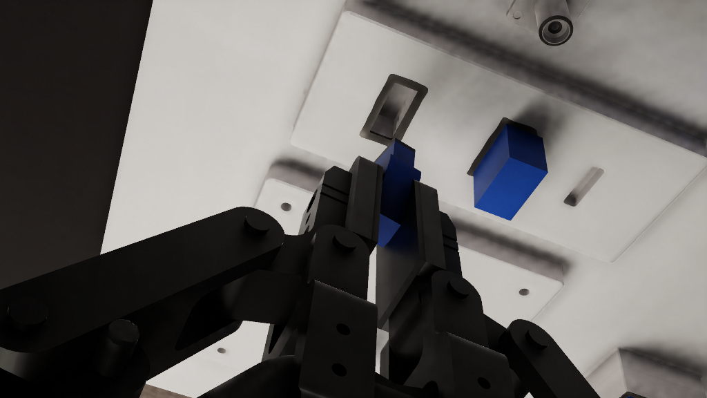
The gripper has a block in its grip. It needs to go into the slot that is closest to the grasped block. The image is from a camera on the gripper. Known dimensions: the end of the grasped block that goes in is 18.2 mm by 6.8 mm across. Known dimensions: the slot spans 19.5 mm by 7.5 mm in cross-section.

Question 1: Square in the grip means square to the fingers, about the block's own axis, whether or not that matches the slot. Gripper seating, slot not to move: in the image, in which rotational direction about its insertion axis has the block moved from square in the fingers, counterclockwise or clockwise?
Clockwise
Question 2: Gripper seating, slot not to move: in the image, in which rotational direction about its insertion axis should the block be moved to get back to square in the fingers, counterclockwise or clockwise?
Counterclockwise
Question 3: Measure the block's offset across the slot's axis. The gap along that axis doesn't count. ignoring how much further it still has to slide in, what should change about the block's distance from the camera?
make it closer
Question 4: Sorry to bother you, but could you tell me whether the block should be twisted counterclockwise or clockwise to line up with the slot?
Counterclockwise
